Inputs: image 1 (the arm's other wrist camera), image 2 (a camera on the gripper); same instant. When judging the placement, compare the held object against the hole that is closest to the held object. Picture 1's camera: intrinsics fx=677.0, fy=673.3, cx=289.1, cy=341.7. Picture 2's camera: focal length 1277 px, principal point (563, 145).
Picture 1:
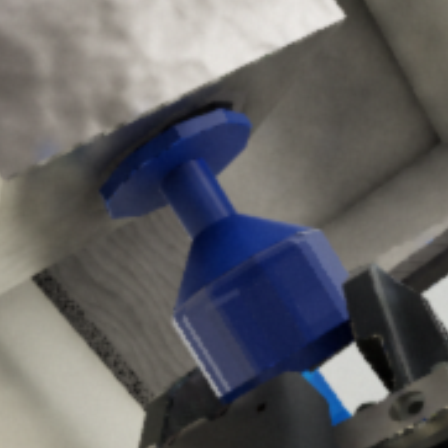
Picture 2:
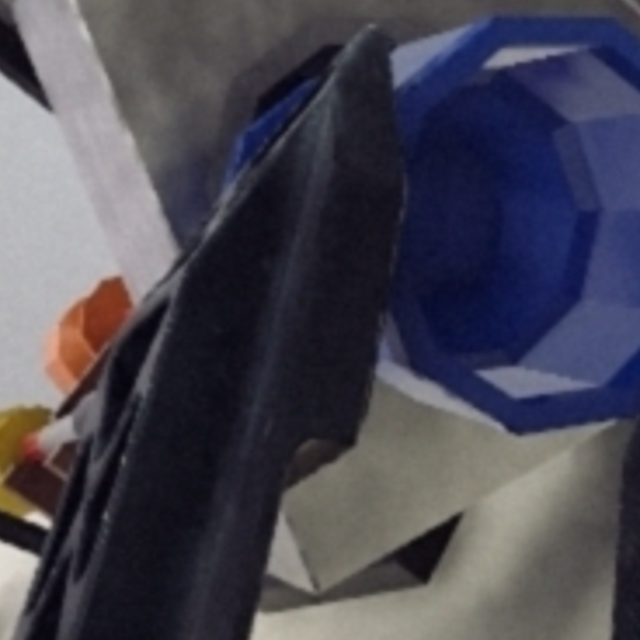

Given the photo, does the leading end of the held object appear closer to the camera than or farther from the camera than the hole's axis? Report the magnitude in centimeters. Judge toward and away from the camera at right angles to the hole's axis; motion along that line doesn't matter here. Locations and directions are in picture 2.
Closer, 0.7 cm
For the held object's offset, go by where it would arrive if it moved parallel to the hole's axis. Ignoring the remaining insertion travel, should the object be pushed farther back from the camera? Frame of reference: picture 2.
Yes.
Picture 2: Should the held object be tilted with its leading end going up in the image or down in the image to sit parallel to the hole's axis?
Down
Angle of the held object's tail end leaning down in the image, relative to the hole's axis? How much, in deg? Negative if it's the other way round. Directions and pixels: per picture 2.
6
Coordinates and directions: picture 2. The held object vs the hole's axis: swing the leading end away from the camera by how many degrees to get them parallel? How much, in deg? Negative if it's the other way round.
-2
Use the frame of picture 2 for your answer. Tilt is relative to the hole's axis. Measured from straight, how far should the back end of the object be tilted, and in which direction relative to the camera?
2°, away from the camera
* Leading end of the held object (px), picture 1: (173, 160)
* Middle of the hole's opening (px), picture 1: (167, 152)
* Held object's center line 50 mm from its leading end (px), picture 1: (274, 323)
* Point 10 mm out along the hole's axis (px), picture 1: (189, 183)
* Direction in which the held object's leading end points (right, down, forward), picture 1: [-0.52, -0.85, 0.00]
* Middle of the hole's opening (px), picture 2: (380, 178)
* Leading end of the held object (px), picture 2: (359, 218)
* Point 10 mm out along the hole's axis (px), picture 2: (404, 169)
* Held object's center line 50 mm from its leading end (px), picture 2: (509, 219)
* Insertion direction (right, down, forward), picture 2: [-0.49, 0.16, 0.86]
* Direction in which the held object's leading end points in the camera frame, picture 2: [-0.49, 0.05, 0.87]
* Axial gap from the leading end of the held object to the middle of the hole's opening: 0.5 cm
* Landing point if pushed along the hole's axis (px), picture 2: (348, 221)
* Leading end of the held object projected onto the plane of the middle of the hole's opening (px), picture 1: (162, 145)
